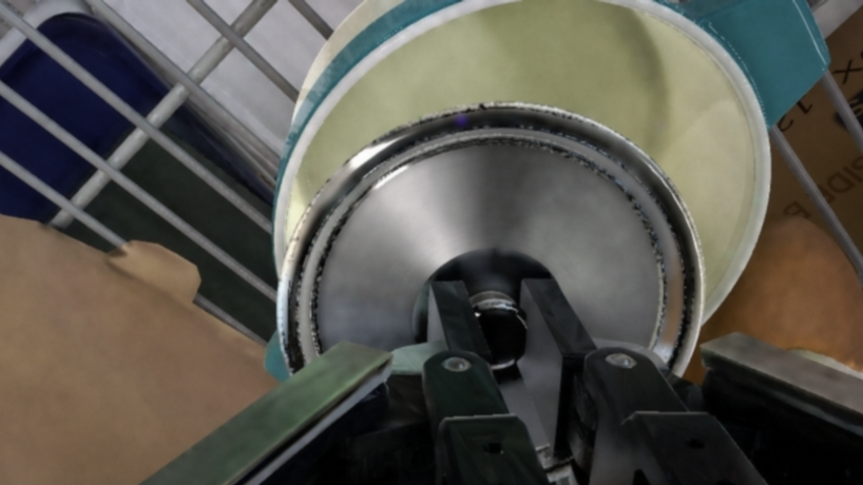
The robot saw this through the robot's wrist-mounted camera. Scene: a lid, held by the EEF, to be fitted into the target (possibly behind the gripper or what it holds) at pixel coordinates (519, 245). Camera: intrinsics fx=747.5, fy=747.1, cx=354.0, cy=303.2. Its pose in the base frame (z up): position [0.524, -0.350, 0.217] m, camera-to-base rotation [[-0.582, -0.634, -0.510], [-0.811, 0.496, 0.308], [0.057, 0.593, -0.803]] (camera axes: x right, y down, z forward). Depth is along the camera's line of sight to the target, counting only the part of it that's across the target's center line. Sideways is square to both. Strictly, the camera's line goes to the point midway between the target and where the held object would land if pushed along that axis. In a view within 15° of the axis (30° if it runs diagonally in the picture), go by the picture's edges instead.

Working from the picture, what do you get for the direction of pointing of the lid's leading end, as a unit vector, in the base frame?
[-0.23, 0.08, -0.97]
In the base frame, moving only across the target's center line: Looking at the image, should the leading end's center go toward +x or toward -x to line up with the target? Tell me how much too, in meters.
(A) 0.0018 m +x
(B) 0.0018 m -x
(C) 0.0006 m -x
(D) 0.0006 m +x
B
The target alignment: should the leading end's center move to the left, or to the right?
Right
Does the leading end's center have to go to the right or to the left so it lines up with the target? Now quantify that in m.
Right, 0.0135 m
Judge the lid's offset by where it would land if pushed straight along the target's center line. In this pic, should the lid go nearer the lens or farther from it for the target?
Nearer
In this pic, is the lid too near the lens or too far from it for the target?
Too far
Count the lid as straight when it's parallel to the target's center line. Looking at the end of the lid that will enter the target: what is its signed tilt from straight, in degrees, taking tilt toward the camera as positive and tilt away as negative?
-14°
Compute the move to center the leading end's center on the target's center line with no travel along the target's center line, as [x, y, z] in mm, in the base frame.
[-1.8, -13.4, 0.0]
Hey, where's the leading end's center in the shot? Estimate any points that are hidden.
x=486, y=312
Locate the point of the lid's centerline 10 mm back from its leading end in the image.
x=492, y=330
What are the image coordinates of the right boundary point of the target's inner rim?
x=761, y=152
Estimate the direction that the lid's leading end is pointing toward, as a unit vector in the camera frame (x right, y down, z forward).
[0.02, -0.39, 0.92]
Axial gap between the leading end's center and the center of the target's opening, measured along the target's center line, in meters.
0.0196 m
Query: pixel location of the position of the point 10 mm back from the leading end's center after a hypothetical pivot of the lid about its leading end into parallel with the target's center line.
x=494, y=339
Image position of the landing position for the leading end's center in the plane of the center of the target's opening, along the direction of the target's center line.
x=471, y=267
